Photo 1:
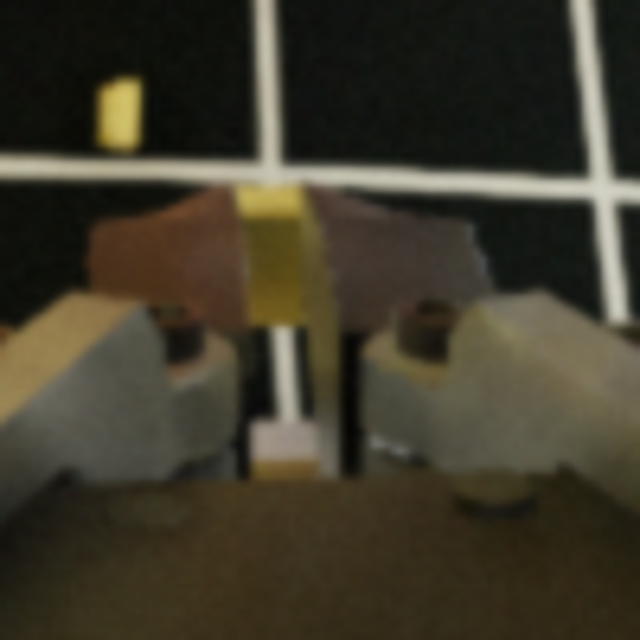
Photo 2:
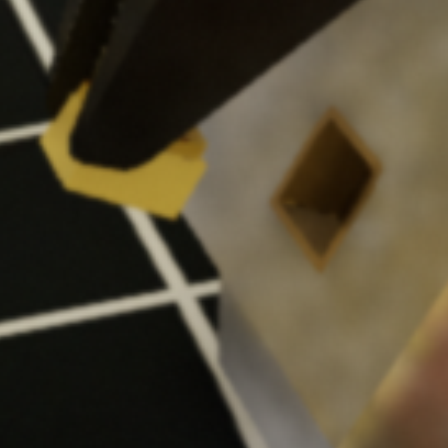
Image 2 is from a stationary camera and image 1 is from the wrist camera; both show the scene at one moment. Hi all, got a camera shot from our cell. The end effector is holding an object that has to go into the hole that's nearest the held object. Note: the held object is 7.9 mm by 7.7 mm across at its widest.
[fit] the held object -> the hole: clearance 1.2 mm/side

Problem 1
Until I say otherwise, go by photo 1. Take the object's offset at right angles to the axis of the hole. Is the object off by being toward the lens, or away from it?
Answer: Away from the lens, 0.7 mm.
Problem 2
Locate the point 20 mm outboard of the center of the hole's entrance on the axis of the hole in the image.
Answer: (280, 282)
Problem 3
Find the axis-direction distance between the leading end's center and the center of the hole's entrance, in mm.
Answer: 16.4 mm
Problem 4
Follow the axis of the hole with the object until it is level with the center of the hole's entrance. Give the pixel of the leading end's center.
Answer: (257, 480)
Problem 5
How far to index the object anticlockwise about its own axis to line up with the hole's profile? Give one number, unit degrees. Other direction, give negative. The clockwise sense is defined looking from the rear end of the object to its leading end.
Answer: 0
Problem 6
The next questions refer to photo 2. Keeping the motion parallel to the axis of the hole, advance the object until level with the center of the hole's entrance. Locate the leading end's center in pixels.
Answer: (326, 204)
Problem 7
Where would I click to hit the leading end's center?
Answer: (179, 162)
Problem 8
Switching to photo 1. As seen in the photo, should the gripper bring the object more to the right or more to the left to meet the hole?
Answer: It should bring it more to the right.
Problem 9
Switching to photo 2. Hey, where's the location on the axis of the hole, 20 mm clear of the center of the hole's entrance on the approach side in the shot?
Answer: (145, 135)
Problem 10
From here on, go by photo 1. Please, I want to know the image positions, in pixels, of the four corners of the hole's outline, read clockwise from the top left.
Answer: (216, 463), (316, 462), (334, 506), (229, 508)
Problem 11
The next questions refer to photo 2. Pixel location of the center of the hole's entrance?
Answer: (325, 187)
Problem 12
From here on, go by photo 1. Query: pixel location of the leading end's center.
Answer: (262, 316)
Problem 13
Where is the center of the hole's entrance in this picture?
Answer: (274, 484)
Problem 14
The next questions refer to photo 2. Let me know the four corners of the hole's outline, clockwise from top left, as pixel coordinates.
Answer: (329, 115), (376, 172), (320, 260), (277, 200)
